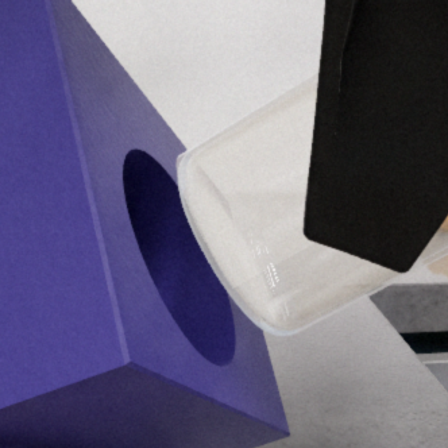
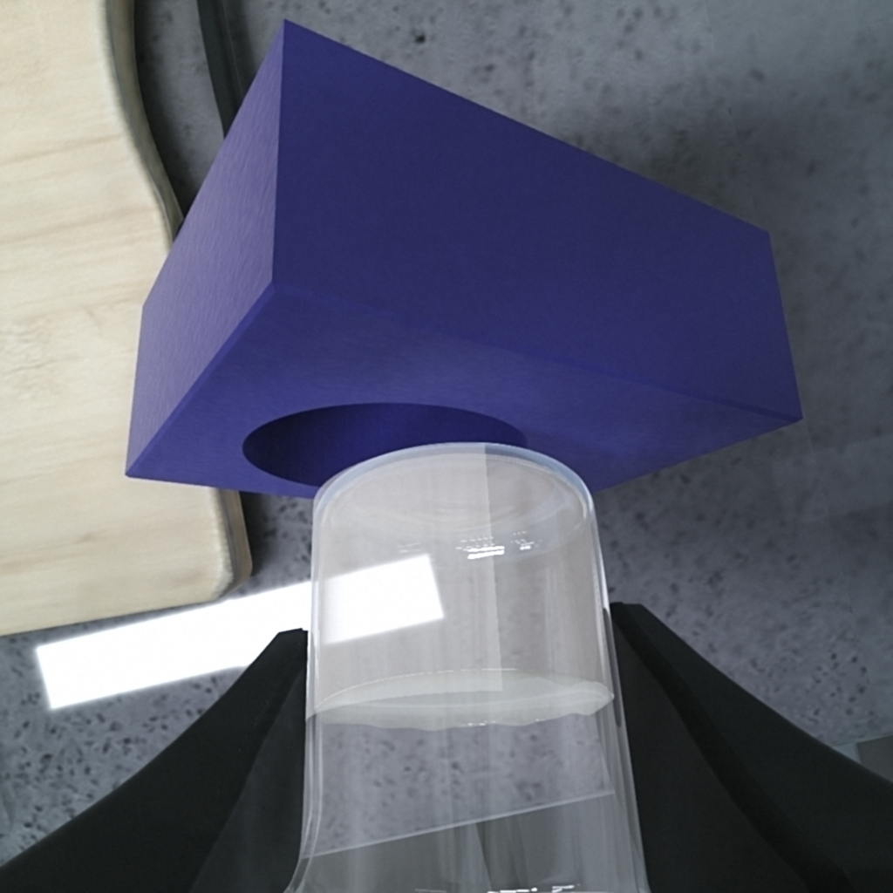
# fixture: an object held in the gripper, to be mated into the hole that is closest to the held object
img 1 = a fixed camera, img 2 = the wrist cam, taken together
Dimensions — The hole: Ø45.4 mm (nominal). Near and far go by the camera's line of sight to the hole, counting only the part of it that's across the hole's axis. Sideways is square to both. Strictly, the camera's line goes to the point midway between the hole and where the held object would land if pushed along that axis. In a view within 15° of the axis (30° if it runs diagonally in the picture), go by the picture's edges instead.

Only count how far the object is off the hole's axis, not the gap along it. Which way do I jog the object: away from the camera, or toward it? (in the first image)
toward

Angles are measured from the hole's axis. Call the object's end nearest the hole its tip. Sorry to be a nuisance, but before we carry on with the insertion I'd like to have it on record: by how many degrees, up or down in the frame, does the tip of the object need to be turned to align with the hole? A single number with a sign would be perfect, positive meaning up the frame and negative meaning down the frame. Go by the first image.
+8°

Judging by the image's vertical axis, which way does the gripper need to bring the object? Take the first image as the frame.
Up

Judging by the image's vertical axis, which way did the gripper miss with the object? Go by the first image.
Down

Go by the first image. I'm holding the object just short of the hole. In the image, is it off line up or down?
down
